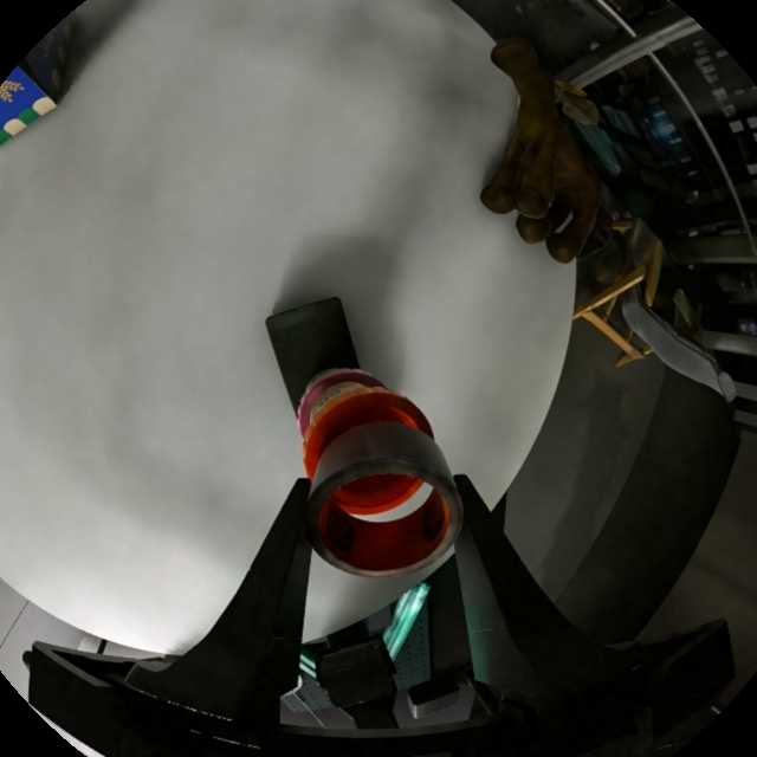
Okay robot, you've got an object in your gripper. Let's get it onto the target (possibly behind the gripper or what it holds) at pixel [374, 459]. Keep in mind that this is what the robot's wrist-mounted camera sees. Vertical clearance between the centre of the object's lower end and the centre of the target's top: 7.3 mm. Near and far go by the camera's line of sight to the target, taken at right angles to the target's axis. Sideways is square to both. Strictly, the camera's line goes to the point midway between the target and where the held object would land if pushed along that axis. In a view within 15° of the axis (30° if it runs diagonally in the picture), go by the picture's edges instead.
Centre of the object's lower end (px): x=381, y=481
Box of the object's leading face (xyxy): [315, 420, 446, 529]
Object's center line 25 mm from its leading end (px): x=385, y=527
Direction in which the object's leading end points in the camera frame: [-0.03, -0.26, 0.97]
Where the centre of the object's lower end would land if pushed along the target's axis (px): x=376, y=472
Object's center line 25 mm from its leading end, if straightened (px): x=407, y=519

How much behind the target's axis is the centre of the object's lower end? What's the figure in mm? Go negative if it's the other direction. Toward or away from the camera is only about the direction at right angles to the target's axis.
4.9

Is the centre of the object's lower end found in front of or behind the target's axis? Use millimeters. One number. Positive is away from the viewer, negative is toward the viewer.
4.9
